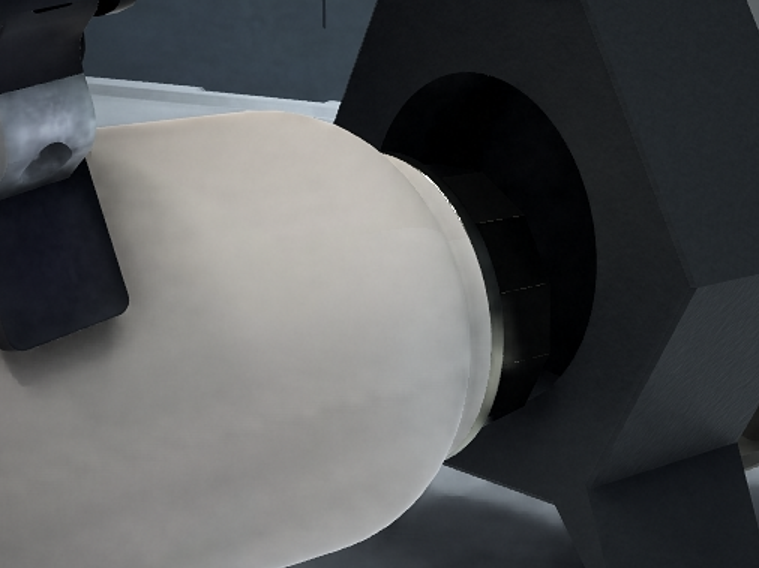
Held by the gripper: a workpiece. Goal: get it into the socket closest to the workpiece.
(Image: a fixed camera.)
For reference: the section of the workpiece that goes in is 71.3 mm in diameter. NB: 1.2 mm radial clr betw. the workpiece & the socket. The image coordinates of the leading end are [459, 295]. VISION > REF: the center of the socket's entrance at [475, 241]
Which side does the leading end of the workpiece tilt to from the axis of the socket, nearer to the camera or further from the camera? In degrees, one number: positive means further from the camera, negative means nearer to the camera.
0
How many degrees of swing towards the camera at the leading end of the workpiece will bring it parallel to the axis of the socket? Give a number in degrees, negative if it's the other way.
0
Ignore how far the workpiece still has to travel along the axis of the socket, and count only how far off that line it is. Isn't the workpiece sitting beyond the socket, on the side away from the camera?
Yes
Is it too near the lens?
No
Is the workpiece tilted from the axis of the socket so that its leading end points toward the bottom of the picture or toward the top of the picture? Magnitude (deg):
0 degrees
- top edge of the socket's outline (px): [444, 75]
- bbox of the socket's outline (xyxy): [370, 72, 596, 405]
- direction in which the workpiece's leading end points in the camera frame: [0.74, -0.17, 0.65]
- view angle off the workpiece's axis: 50 degrees
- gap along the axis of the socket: 0.004 m
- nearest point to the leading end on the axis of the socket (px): [461, 243]
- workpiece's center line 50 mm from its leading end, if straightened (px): [273, 333]
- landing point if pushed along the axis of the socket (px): [472, 292]
